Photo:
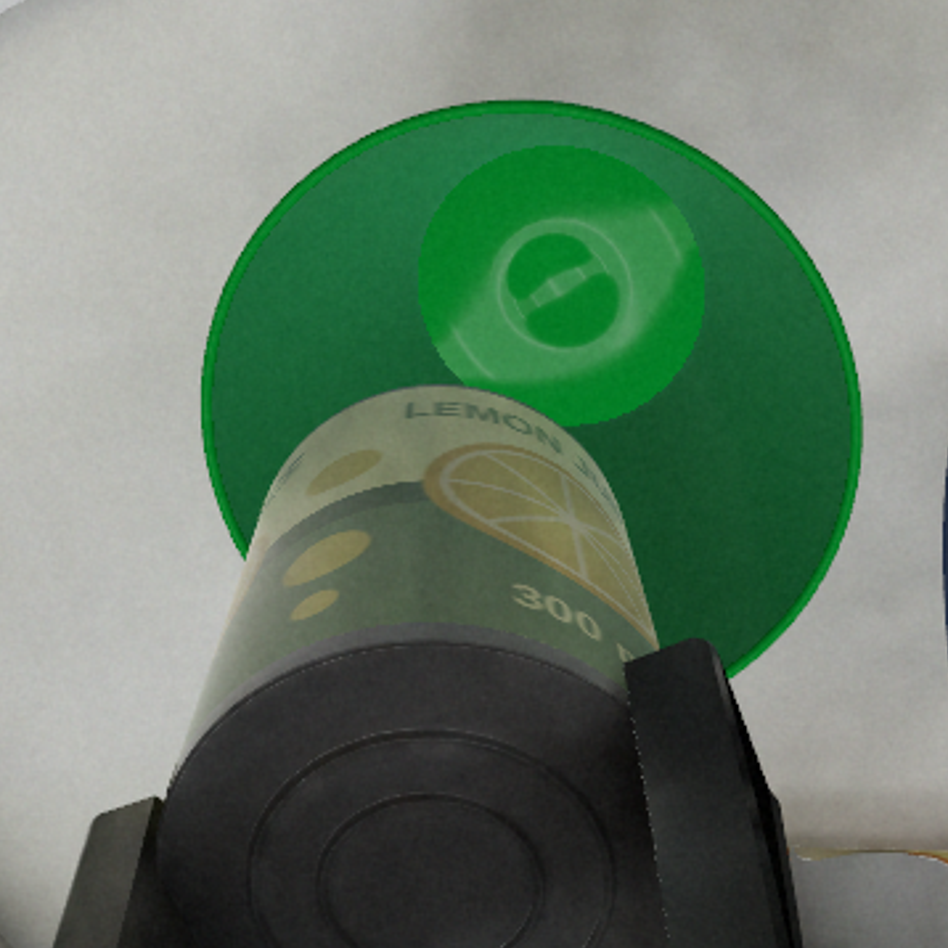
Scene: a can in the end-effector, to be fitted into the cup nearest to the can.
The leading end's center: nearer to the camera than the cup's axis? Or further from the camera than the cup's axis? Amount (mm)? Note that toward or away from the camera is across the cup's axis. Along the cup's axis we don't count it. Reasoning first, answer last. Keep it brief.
Leading end at (441,558), cup at (525,440)
Gap along the axis ≈ 7.5 mm
Pushed straight in, it lands at (449,533)
Its miss has a component of 110.7 px further from the camera
Scale that way ≈ 7.94 px/mm
Offset = 110.7 / 7.94 = 13.9 mm
Answer: Further, 13.9 mm

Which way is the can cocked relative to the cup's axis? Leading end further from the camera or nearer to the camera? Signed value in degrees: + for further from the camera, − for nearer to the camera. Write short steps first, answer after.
If it were straight, the can would be seen about 25° from end-on
It's seen about 24° from end-on
Its back end leans 25 - 24 = 1° nearer to the camera, so its leading end points further from the camera
Answer: 1

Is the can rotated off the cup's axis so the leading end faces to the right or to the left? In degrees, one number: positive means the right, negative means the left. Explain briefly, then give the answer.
Leading end at (441,558)
50 mm back along its center line: (434,804)
If it were straight, that would be at (360,799)
The difference has a component of 72.6 px to the right
At about 11.92 px/mm, that's 72.6 / 11.92 = 6.1 mm
Its back end leans asin(6.1 / 50) = 7° that way, so its leading end points to the left
Answer: -7

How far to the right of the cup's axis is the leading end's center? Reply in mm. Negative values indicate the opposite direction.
-5.6
